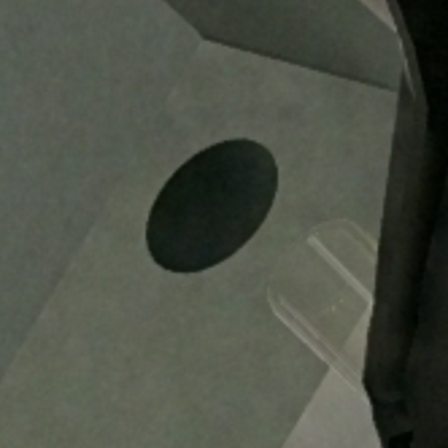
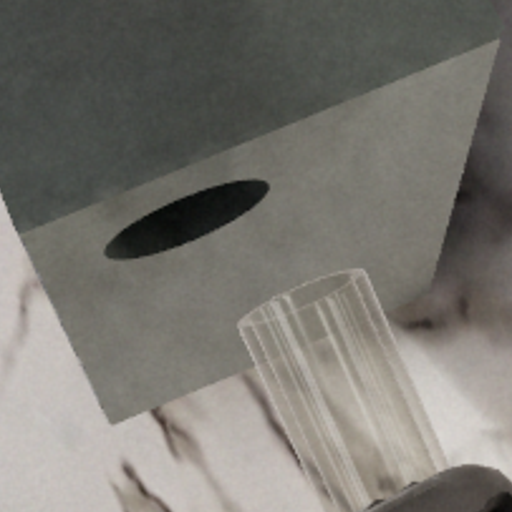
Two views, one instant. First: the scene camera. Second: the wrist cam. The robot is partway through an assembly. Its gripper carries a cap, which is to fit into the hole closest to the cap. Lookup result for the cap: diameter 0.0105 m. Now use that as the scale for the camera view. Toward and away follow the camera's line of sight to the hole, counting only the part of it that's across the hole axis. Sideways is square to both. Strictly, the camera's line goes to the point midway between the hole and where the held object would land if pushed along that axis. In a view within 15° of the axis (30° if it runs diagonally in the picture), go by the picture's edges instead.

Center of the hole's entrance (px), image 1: x=212, y=206
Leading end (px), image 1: x=317, y=269
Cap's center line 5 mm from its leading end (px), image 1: x=350, y=302
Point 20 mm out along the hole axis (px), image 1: x=345, y=333
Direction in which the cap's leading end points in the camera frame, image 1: [-0.52, -0.55, 0.65]
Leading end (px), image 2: x=300, y=297
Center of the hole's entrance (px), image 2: x=187, y=220
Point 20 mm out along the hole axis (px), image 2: x=290, y=460
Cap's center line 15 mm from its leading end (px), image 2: x=383, y=480
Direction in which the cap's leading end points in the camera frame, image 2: [-0.39, -0.88, 0.27]
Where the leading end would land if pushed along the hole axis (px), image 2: x=254, y=191
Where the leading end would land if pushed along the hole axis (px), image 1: x=258, y=212
